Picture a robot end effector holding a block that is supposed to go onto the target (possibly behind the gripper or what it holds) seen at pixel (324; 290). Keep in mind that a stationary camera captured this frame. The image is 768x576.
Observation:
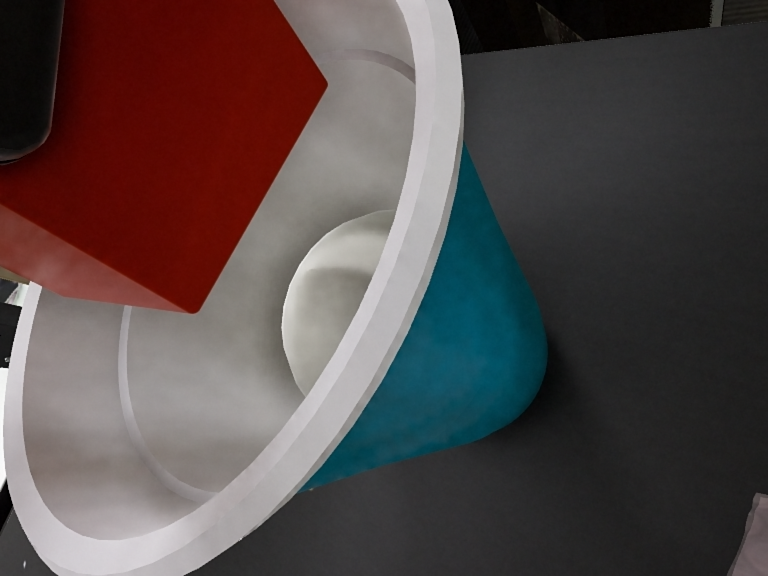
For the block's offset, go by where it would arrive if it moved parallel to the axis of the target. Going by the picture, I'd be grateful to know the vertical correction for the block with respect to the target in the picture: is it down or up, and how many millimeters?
Down, 5.0 mm
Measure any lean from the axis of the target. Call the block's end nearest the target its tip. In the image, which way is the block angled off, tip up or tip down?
Tip down
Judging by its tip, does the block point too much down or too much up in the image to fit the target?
down
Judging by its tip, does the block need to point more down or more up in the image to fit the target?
up
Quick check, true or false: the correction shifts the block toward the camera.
True
